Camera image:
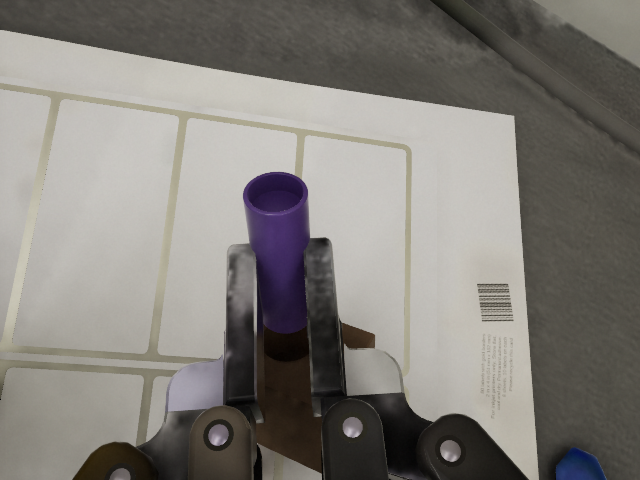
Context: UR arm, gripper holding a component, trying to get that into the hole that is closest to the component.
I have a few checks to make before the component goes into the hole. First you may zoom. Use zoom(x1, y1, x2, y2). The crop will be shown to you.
zoom(130, 90, 420, 380)
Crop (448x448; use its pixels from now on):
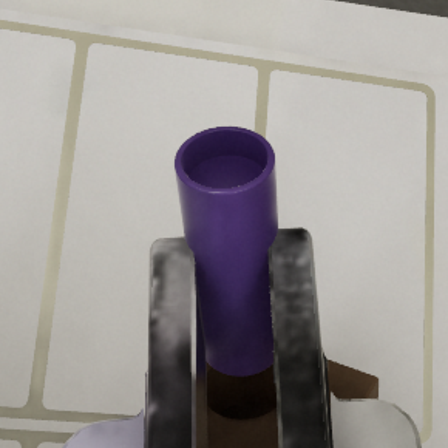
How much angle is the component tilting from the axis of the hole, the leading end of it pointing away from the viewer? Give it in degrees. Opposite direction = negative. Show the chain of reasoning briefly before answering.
Leading end at [241, 342]
30 mm back along its center line: [231, 225]
If it were straight, that would be at [229, 206]
The difference has a component of 17.9 px toward the viewer
At about 3.87 px/mm, that's 17.9 / 3.87 = 4.6 mm
Its back end leans asin(4.6 / 30) = 9° that way, so its leading end points away from the viewer
Answer: 9
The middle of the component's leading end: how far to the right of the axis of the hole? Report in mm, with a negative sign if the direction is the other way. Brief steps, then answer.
Leading end at [241, 342], hole at [244, 385]
Gap along the axis ≈ 10.6 mm
Pushed straight in, it lands at [245, 383]
Its miss has a component of 1.4 px to the right
Scale that way ≈ 5.44 px/mm
Offset = 1.4 / 5.44 = 0.3 mm
Answer: 0.3
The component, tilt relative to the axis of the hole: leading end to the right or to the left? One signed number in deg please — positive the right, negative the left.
0
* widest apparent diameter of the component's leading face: 83 px
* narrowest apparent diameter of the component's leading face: 67 px
